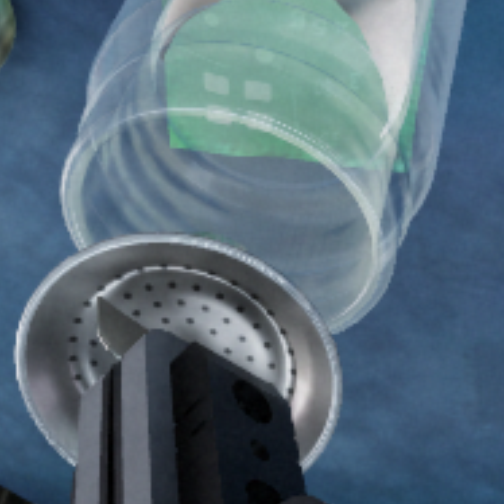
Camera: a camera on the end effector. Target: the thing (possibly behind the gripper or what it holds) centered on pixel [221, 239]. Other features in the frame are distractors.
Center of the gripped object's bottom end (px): [206, 287]
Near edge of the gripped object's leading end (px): [225, 233]
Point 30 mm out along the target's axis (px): [170, 385]
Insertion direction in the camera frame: [0.25, -0.73, 0.64]
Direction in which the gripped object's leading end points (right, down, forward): [0.15, -0.49, 0.86]
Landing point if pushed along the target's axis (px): [215, 260]
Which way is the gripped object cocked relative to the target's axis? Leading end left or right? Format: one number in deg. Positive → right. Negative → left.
-1
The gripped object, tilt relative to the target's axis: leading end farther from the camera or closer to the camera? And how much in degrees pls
20° farther
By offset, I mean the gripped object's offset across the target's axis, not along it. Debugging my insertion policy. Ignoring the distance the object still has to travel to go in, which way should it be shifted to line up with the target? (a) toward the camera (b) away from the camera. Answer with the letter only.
a
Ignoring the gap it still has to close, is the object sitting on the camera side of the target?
No
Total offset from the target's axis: 5.4 mm
